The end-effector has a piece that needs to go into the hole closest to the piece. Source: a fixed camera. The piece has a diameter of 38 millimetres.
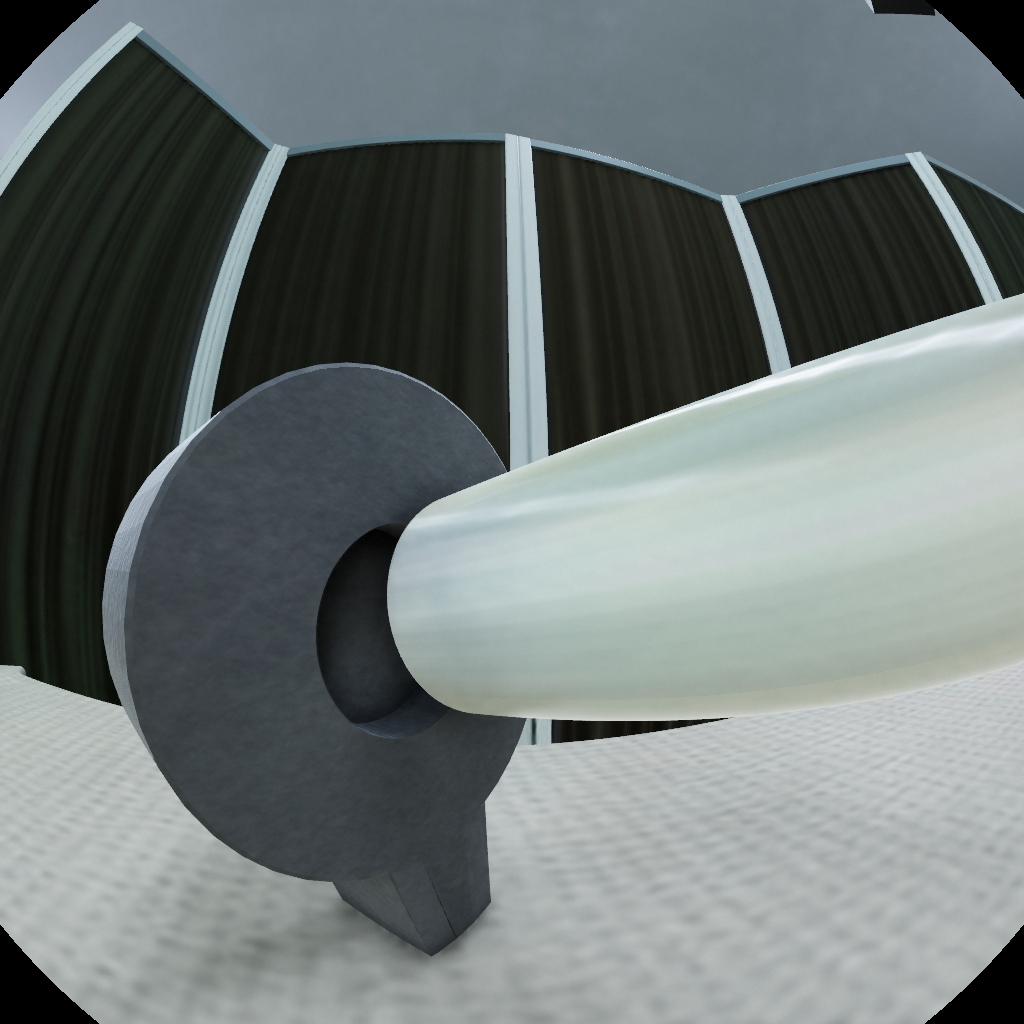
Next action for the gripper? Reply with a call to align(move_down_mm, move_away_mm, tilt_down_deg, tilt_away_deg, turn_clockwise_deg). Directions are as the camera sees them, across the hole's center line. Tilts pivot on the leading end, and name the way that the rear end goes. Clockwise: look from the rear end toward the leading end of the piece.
align(5.8, -6.2, 7, 8, 0)

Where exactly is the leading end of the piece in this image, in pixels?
(473, 603)

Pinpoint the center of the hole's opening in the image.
(409, 631)

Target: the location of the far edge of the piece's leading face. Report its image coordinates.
(540, 608)

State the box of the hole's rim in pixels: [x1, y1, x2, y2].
[316, 522, 476, 738]

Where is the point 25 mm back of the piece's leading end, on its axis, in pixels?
(597, 583)

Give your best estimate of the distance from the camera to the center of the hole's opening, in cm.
8.1 cm

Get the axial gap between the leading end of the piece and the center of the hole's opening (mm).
9.1

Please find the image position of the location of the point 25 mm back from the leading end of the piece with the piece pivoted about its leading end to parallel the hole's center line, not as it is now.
(608, 605)

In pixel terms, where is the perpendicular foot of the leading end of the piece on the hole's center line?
(447, 636)
